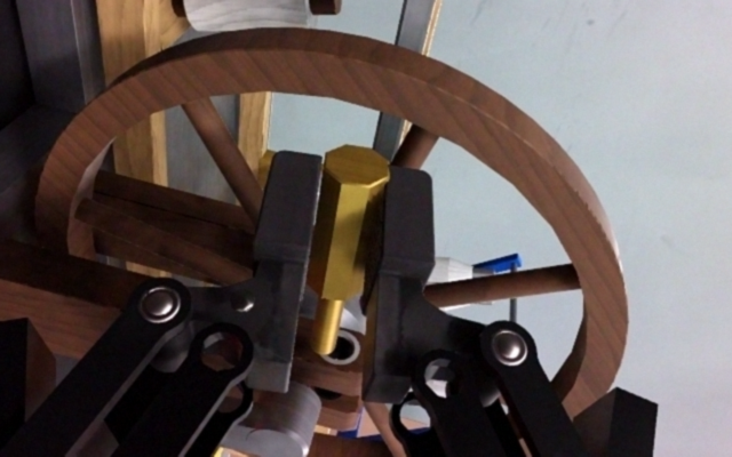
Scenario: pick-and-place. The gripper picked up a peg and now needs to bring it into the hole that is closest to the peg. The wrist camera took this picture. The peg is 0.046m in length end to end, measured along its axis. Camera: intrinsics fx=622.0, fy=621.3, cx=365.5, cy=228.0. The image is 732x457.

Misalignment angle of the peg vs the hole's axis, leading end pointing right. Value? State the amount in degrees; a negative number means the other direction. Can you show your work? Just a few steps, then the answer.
Leading end at (322, 346)
30 mm back along its center line: (342, 239)
If it were straight, that would be at (339, 235)
The difference has a component of 3.8 px right
At about 5.94 px/mm, that's 3.8 / 5.94 = 0.6 mm
Its tail end leans asin(0.6 / 30) = 1° that way, so its leading end points left
Final answer: -1

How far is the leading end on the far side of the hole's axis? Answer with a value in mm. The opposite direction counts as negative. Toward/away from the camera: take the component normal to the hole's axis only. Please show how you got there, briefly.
Leading end at (322, 346), hole at (338, 347)
Gap along the axis ≈ 3.2 mm
Pushed straight in, it lands at (320, 356)
Its miss has a component of 12.3 px towards the camera
Scale that way ≈ 3.91 px/mm
Offset = 12.3 / 3.91 = 3.1 mm
Final answer: -3.1

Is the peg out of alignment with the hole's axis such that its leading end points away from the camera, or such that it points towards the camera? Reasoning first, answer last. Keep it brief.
If it were straight, the peg would be seen about 38° from end-on
It's seen about 37° from end-on
Its tail end leans 38 - 37 = 1° towards the camera, so its leading end points away from the camera
Final answer: Away

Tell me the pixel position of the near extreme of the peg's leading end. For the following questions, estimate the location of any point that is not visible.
(320, 357)

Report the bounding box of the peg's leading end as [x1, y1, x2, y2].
[309, 336, 334, 357]

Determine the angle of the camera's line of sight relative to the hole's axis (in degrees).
39°
